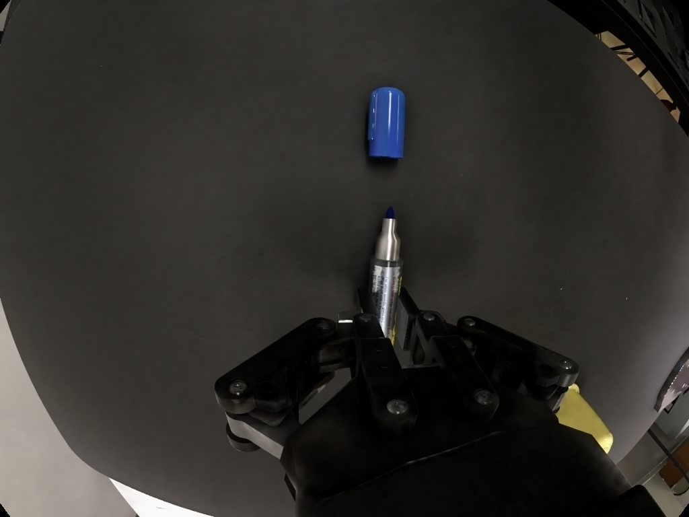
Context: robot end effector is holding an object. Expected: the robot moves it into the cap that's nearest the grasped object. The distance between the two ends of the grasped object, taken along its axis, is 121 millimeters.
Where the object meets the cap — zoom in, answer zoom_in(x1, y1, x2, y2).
zoom_in(330, 110, 490, 270)
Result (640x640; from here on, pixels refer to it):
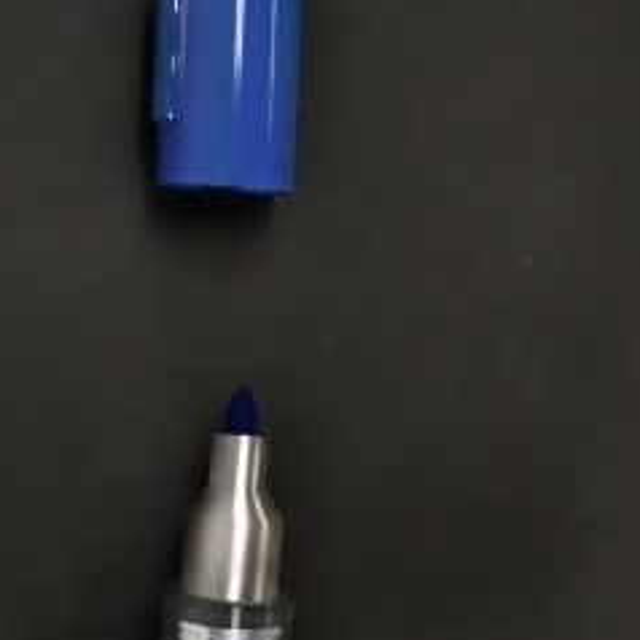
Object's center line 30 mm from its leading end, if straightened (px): (226, 602)
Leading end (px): (243, 386)
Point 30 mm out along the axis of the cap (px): (210, 415)
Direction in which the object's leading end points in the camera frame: [0.05, -0.97, -0.23]
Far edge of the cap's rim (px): (224, 191)
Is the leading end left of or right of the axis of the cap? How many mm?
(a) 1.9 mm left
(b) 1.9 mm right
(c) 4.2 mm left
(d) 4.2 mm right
d
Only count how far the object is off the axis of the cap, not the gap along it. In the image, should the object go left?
Yes
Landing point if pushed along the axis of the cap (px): (256, 192)
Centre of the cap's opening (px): (223, 190)
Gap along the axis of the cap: 25.5 mm
